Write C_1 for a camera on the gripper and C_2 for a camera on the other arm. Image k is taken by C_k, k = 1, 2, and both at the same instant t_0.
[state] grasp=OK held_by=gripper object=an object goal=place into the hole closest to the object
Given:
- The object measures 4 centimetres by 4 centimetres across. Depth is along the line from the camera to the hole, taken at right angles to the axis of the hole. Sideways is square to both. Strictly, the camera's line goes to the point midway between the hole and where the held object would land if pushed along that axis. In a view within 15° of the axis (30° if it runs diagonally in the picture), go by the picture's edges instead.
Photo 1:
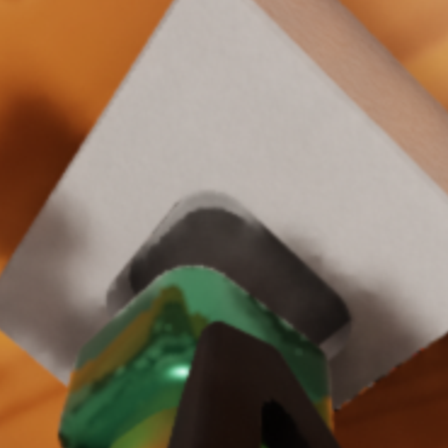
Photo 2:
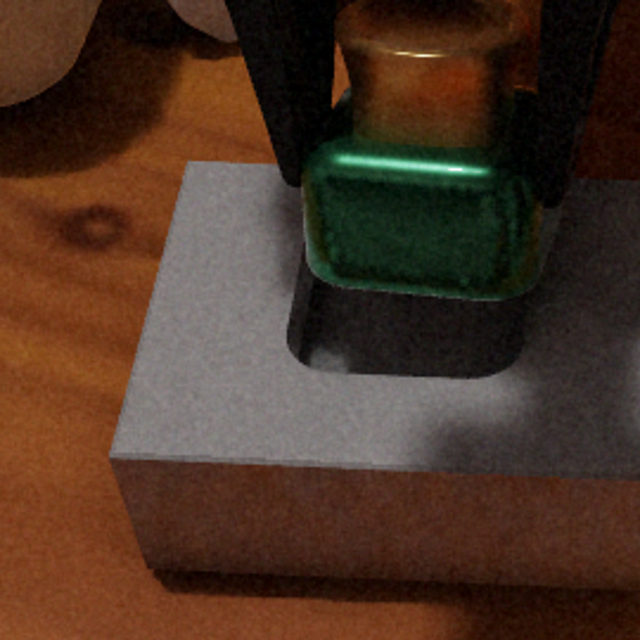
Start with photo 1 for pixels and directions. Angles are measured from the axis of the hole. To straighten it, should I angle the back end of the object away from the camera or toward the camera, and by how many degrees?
Toward the camera, 4 degrees
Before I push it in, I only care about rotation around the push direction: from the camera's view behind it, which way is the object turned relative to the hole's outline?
Clockwise
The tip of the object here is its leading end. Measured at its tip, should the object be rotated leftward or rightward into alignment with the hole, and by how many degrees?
Rightward, 18°
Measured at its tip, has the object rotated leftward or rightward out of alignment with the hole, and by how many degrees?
Leftward, 18°
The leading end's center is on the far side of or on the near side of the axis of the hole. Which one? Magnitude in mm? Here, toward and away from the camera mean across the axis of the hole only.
5.2 mm to the far side
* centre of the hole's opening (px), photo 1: x=221, y=316
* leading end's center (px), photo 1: x=200, y=360
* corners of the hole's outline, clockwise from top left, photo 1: x=203, y=168, x=372, y=326, x=234, y=433, x=90, y=308
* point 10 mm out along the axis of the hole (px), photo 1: x=204, y=343
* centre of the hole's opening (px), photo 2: x=412, y=287
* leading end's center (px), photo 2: x=438, y=246
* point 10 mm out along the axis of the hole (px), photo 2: x=408, y=247
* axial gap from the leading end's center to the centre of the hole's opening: 8.4 mm
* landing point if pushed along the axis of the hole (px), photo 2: x=441, y=279
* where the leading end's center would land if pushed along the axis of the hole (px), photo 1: x=214, y=337
